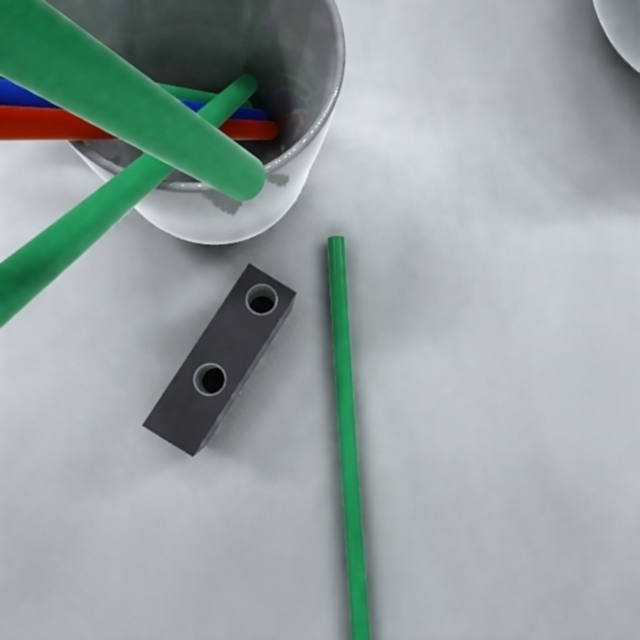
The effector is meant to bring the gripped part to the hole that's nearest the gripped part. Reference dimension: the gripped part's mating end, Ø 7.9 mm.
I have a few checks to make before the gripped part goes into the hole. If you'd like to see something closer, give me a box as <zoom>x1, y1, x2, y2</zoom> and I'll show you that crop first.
<zoom>50, 50, 400, 400</zoom>
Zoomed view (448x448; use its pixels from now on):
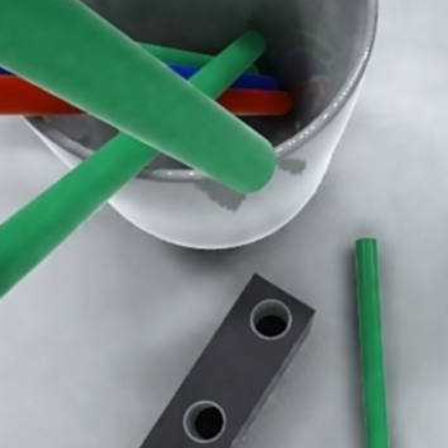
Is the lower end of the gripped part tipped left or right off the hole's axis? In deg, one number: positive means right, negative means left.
25
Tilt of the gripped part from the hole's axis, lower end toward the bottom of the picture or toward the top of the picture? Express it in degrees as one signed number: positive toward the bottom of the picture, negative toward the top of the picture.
-5
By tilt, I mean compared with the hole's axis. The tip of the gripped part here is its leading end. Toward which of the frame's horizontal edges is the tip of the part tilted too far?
Toward the top edge
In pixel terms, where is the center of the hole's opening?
(270, 319)
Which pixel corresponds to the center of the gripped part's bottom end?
(250, 164)
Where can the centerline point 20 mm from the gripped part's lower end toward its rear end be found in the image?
(165, 111)
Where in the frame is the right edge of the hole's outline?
(289, 319)
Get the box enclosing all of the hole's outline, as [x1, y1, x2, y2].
[252, 301, 289, 337]
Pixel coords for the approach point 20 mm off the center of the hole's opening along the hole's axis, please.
(270, 306)
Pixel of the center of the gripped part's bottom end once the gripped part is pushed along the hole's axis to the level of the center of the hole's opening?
(263, 316)
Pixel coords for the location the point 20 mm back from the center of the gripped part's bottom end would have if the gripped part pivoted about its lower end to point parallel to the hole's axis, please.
(243, 89)
